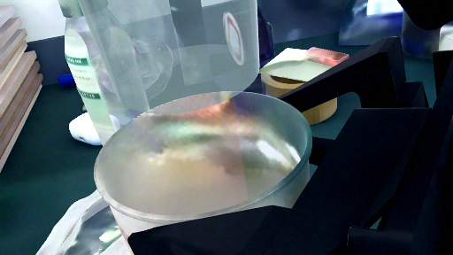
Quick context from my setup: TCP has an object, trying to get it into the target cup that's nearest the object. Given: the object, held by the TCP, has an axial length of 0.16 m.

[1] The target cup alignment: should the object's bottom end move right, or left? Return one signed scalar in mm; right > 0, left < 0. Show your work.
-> Bottom at (187,74), target cup at (202,142)
Gap along the axis ≈ 31.9 mm
Pushed straight in, it lands at (204,147)
Its miss has a component of 1.1 px right
Scale that way ≈ 2.51 px/mm
Offset = 1.1 / 2.51 = 0.4 mm
=> -0.4
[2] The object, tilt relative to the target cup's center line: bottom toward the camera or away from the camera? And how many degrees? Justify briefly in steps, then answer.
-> Bottom at (187,74)
20 mm back along its center line: (176,21)
If it were straight, that would be at (175,21)
The difference has a component of 0.6 px toward the camera
At about 0.91 px/mm, that's 0.6 / 0.91 = 0.7 mm
Its top leans asin(0.7 / 20) = 2° that way, so its bottom points away from the camera
=> Away, 2°
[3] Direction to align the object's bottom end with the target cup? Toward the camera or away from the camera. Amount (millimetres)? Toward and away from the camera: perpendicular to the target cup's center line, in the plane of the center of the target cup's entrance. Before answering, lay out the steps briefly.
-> Bottom at (187,74), target cup at (202,142)
Gap along the axis ≈ 31.9 mm
Pushed straight in, it lands at (204,147)
Its miss has a component of 4.7 px toward the camera
Scale that way ≈ 1.36 px/mm
Offset = 4.7 / 1.36 = 3.5 mm
=> Away, 3.5 mm
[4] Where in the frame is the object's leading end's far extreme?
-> (181,47)
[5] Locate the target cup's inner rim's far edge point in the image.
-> (191,97)
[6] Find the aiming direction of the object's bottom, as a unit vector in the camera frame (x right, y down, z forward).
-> [0.15, 0.82, 0.55]
